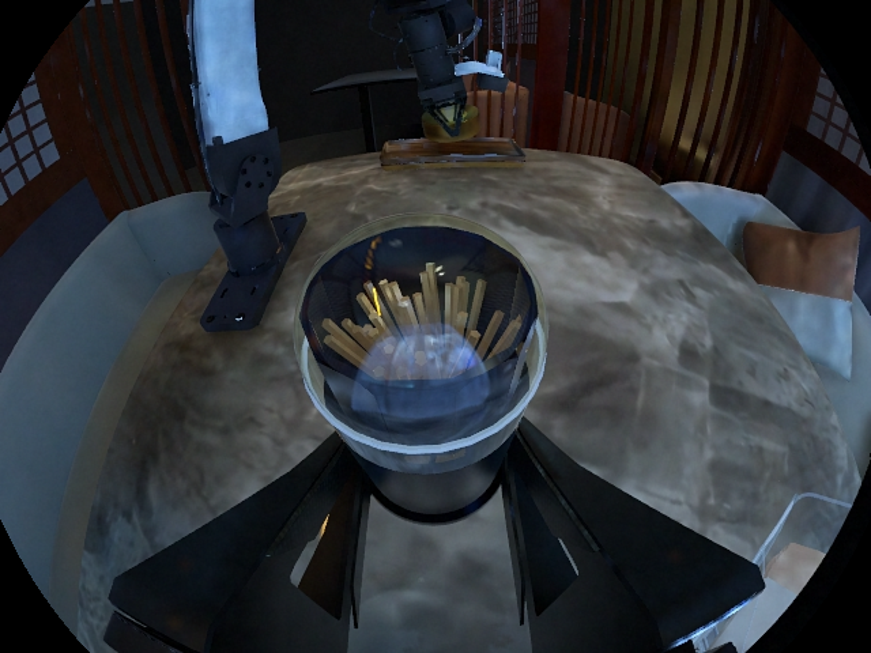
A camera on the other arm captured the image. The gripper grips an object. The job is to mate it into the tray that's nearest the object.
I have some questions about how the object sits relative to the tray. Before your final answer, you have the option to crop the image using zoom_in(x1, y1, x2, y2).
zoom_in(310, 30, 540, 260)
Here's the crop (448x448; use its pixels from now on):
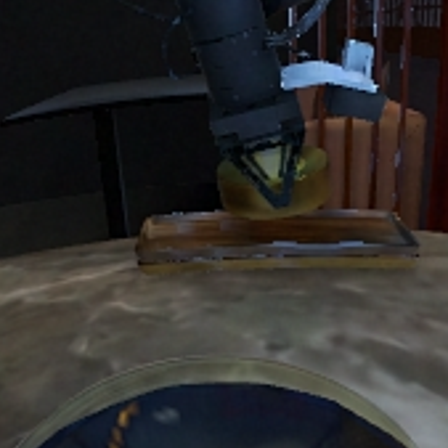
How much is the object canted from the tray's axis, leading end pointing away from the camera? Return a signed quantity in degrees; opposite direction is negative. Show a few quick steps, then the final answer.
If it were straight, the object would be seen about 76° from end-on
It's seen about 65° from end-on
Its upper end leans 76 - 65 = 11° closer to the camera, so its leading end points farther from the camera
So: 11
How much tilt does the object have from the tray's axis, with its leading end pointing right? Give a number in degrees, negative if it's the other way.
8
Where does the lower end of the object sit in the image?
(277, 195)
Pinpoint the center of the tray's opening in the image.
(275, 225)
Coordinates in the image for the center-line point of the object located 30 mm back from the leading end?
(272, 166)
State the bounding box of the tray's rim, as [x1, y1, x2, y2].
[137, 211, 418, 250]
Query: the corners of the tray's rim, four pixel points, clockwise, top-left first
(150, 217), (390, 211), (418, 245), (137, 250)
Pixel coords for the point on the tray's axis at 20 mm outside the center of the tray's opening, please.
(274, 205)
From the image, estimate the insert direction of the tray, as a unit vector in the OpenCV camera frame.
[0.03, 0.66, 0.75]
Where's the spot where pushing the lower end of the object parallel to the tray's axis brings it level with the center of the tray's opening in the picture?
(277, 223)
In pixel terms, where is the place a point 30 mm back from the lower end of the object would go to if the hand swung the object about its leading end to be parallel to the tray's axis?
(276, 164)
